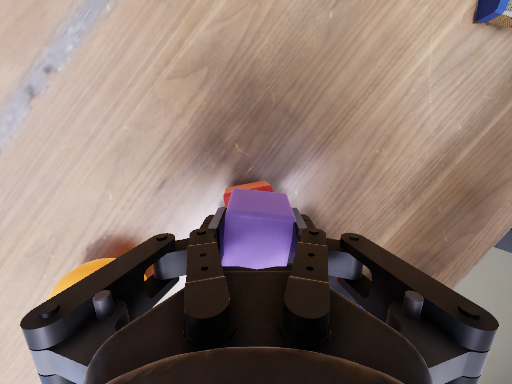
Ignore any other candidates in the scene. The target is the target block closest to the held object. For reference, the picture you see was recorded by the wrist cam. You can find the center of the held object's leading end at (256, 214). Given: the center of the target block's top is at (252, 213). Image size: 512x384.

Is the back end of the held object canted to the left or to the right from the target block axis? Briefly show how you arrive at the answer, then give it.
Leading end at (256, 214)
30 mm back along its center line: (257, 235)
If it were straight, that would be at (261, 226)
The difference has a component of 4.0 px to the left
At about 1.54 px/mm, that's 4.0 / 1.54 = 2.6 mm
Its back end leans asin(2.6 / 30) = 5° that way, so its leading end points to the right
So: left
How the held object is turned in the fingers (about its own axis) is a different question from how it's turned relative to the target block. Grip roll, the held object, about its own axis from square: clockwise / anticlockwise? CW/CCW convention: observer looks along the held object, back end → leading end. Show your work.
Across its leading end, its midline runs from (230, 211) to (282, 217)
Square in the fingers, that would run from (230, 214) to (283, 214)
So it's rolled about 7° clockwise
So: clockwise
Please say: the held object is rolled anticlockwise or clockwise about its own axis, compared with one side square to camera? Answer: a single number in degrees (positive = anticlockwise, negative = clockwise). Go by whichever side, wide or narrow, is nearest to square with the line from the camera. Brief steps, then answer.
Across its leading end, its midline runs from (230, 211) to (282, 217)
Square to the camera, that would run from (230, 214) to (283, 214)
So it's rolled about 8° clockwise
So: -8
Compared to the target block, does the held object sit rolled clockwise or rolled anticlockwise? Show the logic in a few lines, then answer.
Across its leading end, its midline runs from (230, 211) to (282, 217)
Matched to the target block, that would run from (231, 218) to (283, 210)
So it's rolled about 17° clockwise
So: clockwise
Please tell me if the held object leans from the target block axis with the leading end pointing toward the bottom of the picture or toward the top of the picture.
up
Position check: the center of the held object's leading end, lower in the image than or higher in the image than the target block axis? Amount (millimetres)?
higher, 2.0 mm
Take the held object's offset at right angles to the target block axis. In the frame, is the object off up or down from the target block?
up
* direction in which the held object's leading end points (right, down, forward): [0.00, -0.35, 0.94]
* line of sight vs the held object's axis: 26°
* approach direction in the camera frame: [-0.09, -0.15, 0.99]
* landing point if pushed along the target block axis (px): (255, 211)
